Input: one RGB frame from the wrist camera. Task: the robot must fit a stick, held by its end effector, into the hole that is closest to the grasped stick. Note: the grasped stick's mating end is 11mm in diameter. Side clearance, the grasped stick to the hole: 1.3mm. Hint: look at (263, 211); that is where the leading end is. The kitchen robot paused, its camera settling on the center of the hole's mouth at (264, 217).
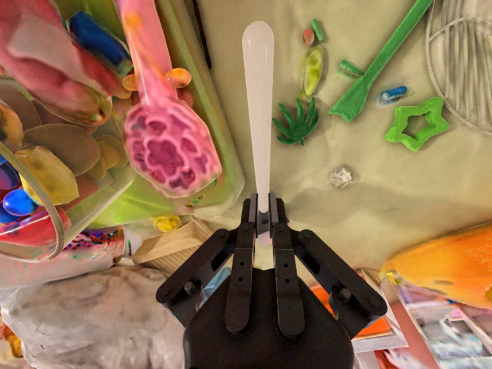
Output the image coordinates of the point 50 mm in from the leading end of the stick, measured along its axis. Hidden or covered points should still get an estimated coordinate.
(262, 168)
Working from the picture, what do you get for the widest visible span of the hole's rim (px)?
13 px
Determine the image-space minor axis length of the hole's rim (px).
12 px
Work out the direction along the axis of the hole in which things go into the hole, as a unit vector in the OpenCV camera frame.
[0.19, 0.57, 0.80]
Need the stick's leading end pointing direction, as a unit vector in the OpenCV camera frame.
[0.08, 0.83, 0.55]
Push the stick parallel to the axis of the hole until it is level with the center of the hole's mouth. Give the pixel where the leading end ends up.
(264, 214)
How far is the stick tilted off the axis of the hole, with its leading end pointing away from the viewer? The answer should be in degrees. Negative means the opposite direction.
-19.9
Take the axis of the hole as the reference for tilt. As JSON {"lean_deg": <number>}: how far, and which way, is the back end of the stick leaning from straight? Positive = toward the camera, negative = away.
{"lean_deg": -19.9}
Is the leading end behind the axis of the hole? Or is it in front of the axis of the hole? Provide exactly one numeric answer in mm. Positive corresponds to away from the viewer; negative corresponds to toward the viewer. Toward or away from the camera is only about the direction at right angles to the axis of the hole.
4.2
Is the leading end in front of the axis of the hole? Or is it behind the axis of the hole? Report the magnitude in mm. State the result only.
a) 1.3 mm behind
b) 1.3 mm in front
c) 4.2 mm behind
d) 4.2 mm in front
c
